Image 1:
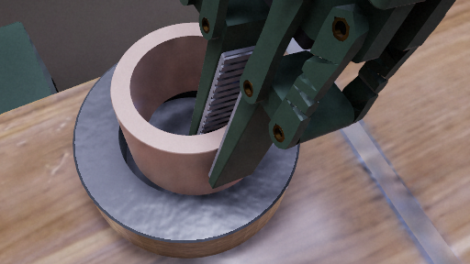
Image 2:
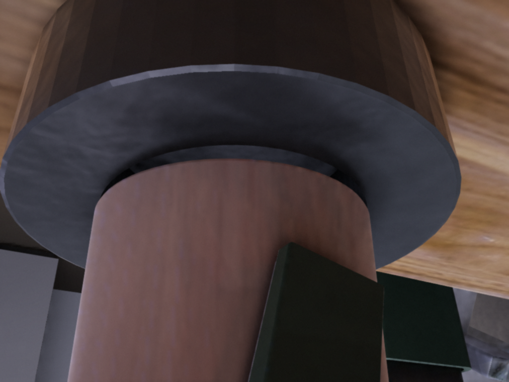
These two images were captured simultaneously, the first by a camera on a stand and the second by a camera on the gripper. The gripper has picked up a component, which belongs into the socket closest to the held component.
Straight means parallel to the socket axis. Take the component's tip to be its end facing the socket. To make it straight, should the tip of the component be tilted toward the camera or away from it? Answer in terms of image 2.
The tip should be tilted 4° away from the camera.
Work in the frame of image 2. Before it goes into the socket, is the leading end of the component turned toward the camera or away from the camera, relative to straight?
toward
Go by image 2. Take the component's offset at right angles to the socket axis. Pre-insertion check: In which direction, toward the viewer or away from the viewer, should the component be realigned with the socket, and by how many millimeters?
Away from the viewer, 7 mm
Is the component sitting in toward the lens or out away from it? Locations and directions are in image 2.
in
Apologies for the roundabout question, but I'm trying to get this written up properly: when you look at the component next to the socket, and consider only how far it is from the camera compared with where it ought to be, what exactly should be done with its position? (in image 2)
Move it farther from the camera
